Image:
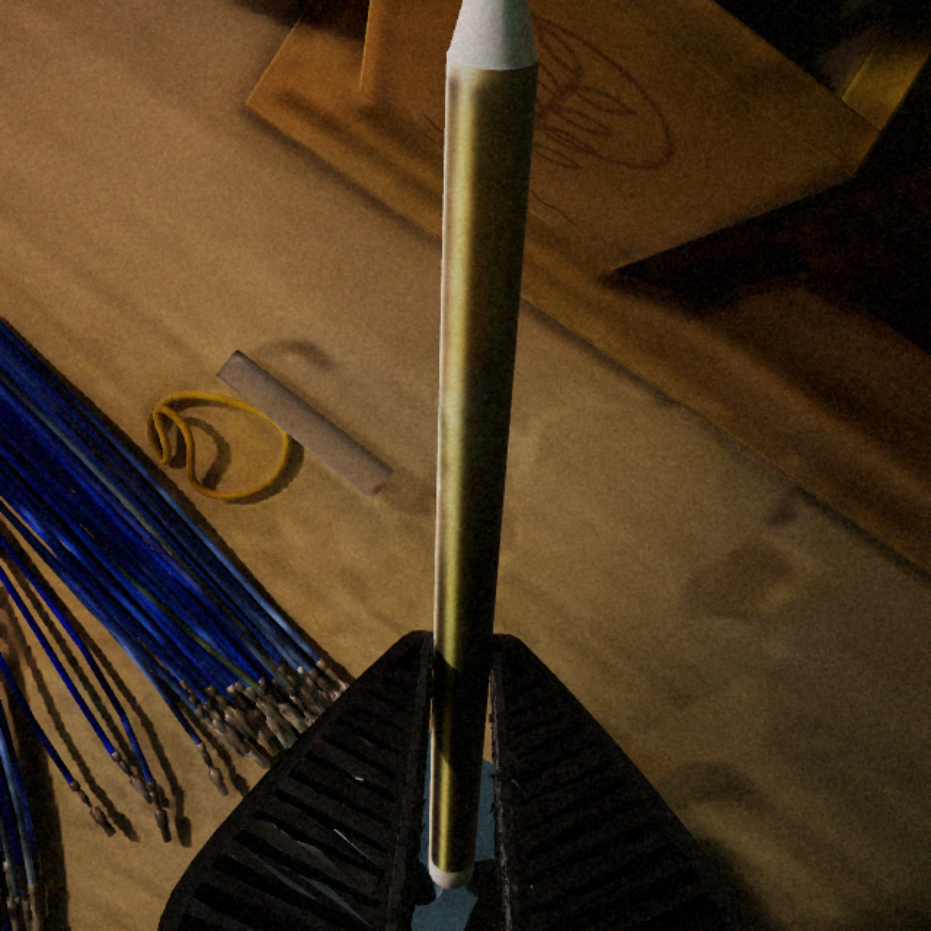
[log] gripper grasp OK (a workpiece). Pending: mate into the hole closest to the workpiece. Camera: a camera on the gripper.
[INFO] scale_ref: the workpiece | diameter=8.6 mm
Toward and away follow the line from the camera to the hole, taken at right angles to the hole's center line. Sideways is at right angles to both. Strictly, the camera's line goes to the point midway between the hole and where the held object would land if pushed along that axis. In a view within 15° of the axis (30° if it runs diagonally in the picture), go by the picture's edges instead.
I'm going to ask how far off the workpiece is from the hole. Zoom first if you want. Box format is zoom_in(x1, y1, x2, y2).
zoom_in(360, 731, 560, 931)
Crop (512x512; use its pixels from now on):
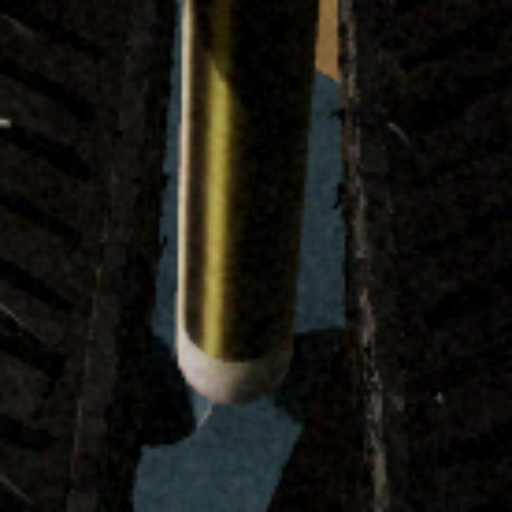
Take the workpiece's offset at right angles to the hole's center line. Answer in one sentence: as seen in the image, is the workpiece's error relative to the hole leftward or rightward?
Its error is rightward.
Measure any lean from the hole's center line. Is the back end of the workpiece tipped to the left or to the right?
left
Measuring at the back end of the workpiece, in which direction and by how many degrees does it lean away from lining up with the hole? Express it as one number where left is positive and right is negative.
+12.2°
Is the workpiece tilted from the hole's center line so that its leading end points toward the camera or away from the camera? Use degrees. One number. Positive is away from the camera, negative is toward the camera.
7.8
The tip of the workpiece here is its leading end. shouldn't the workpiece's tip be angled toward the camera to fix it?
yes
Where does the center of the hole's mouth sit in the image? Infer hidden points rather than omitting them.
(146, 375)
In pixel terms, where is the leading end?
(234, 354)
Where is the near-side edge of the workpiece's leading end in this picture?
(210, 406)
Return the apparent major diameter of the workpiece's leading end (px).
115
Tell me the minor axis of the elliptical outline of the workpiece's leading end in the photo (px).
109
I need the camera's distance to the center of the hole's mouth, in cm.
20.4 cm
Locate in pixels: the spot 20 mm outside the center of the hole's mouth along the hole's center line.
(218, 229)
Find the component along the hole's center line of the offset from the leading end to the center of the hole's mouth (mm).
4.9
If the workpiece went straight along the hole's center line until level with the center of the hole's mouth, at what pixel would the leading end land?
(216, 388)
